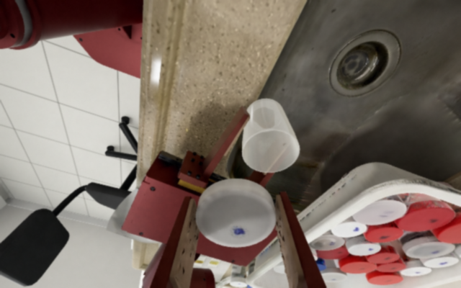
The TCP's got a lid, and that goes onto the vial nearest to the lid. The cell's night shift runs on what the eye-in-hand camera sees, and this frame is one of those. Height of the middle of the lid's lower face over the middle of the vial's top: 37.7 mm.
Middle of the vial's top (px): [270, 153]
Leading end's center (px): [235, 208]
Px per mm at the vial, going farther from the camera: 1.1
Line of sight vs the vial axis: 41°
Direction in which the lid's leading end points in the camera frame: [0.02, -0.43, 0.90]
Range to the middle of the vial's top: 12.7 cm
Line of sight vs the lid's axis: 46°
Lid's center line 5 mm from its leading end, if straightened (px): [235, 216]
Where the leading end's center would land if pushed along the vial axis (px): [238, 163]
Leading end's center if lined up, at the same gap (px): [277, 199]
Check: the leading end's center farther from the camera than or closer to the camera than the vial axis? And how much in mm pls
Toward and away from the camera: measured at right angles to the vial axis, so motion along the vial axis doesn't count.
Farther, 9 mm
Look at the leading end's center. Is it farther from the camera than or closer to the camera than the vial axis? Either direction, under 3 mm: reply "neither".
Farther
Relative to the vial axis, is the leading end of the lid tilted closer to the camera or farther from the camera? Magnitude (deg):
Farther, 12°
